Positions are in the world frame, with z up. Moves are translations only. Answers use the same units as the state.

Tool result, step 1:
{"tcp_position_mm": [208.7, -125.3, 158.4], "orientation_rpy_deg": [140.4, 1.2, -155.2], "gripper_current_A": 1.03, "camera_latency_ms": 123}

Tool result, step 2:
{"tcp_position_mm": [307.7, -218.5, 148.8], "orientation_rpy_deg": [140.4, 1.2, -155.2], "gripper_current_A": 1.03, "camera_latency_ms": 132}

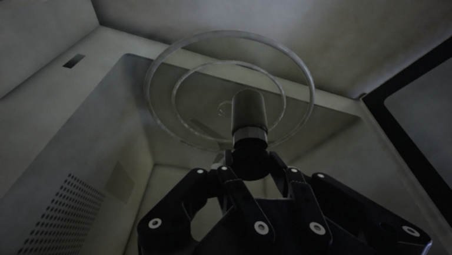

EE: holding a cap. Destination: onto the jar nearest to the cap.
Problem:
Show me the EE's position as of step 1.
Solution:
[208.7, -125.3, 158.4]

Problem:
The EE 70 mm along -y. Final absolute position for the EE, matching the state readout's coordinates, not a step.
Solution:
[307.7, -288.5, 148.8]
